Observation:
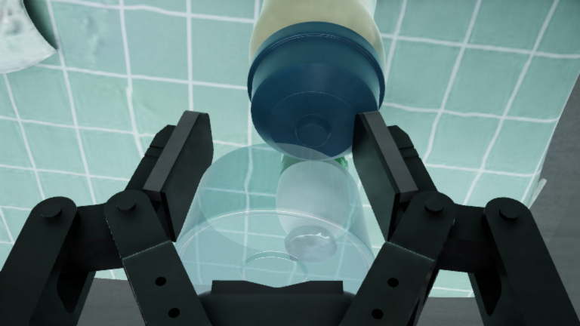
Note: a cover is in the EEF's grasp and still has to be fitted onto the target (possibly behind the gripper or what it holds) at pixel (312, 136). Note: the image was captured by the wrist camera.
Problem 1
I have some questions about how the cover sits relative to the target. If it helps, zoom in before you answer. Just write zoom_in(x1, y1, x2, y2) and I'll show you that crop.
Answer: zoom_in(150, 96, 380, 326)
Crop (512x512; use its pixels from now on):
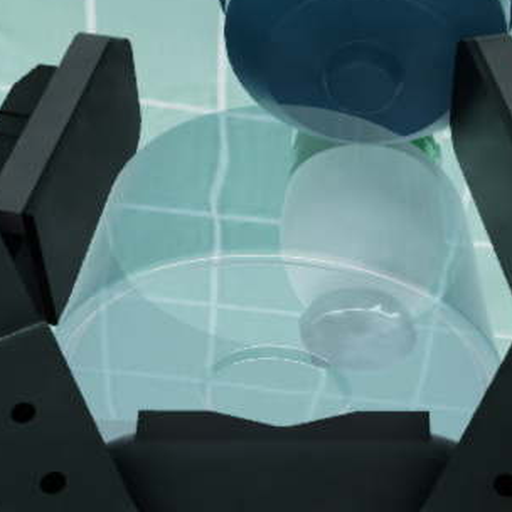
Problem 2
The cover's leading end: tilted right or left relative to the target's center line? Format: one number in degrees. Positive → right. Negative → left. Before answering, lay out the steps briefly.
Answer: Leading end at [286, 238]
20 mm back along its center line: [277, 361]
If it were straight, that would be at [274, 362]
The difference has a component of 3.6 px right
At about 8.28 px/mm, that's 3.6 / 8.28 = 0.4 mm
Its tail end leans asin(0.4 / 20) = 1° that way, so its leading end points left
Final answer: -1
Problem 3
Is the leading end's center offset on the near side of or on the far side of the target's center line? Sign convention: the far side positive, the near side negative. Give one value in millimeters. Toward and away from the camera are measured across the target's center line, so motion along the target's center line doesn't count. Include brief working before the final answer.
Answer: Leading end at [286, 238], target at [362, 90]
Gap along the axis ≈ 27.2 mm
Pushed straight on, it lands at [301, 98]
Its miss has a component of 13.0 px to the far side
Scale that way ≈ 5.06 px/mm
Offset = 13.0 / 5.06 = 2.6 mm
Final answer: +2.6
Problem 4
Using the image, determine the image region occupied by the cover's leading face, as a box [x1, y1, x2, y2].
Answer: [104, 104, 469, 348]
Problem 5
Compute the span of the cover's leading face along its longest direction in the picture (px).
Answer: 365 px
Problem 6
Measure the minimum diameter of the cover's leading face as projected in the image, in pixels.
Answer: 245 px
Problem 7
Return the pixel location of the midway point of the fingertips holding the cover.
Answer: [295, 77]
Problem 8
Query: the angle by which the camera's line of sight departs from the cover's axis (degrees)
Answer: 48°
